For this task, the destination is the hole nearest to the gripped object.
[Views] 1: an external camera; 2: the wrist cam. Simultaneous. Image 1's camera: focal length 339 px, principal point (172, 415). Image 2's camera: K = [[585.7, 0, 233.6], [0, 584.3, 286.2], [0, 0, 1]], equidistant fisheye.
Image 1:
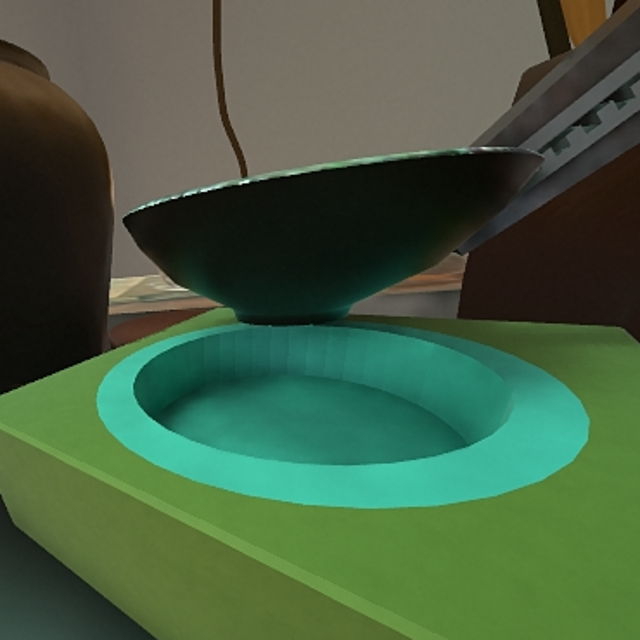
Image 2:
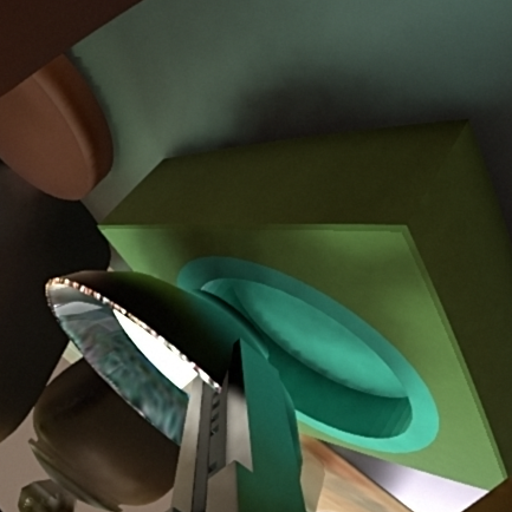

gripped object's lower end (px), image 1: (289, 315)
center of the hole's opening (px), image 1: (293, 367)
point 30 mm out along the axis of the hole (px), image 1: (305, 212)
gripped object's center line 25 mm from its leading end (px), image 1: (295, 211)
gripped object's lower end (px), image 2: (226, 326)
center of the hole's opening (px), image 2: (299, 366)
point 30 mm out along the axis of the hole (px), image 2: (241, 449)
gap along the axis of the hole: 6 mm
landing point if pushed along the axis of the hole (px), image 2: (238, 311)
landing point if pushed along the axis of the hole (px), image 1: (288, 336)
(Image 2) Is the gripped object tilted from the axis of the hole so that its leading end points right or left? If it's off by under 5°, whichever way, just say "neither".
neither
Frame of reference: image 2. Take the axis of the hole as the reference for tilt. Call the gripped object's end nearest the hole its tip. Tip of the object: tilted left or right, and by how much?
Right by 3.1°
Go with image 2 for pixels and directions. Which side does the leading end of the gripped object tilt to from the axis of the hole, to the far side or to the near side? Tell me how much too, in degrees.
far side, 0.3°
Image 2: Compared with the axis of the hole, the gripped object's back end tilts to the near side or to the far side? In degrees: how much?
near side, 0.3°
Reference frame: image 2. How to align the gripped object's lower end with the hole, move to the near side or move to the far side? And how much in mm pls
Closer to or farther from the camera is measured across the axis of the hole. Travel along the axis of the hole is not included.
far side, 7 mm
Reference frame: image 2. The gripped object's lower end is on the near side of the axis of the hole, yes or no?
yes
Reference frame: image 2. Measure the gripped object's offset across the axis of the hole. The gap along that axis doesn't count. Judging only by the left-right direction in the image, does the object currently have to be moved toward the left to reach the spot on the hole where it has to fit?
No
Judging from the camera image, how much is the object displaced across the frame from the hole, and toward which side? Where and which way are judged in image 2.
23 mm toward the left
